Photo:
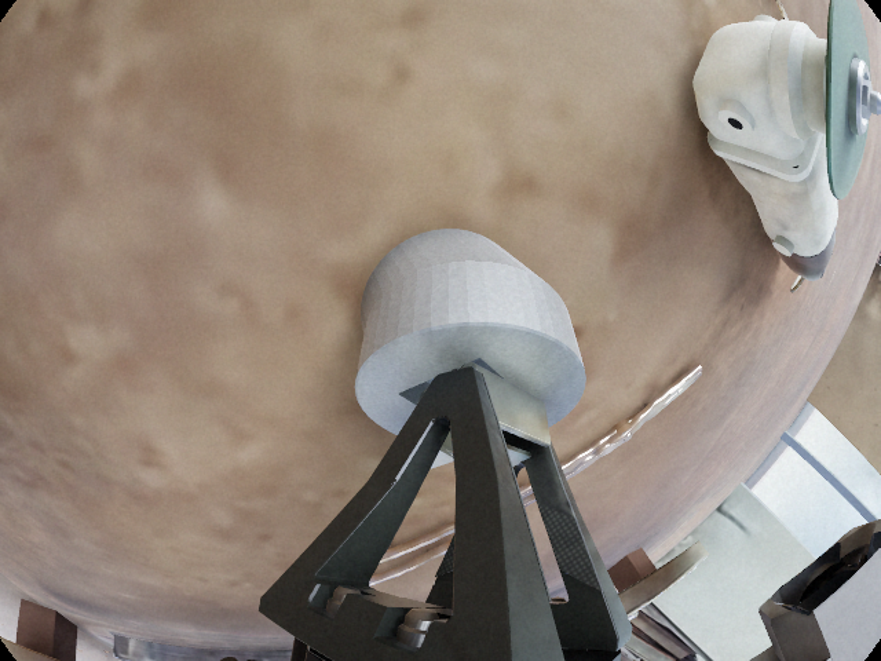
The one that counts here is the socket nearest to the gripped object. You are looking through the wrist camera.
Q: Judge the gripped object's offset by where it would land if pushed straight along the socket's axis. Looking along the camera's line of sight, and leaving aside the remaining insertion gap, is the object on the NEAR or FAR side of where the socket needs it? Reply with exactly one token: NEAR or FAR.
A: NEAR
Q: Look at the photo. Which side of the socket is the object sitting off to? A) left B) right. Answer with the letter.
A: B
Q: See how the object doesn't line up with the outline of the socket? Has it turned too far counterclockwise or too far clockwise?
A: counterclockwise
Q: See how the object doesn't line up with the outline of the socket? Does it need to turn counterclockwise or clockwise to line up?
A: clockwise
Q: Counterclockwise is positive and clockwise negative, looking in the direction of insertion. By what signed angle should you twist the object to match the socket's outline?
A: -11°
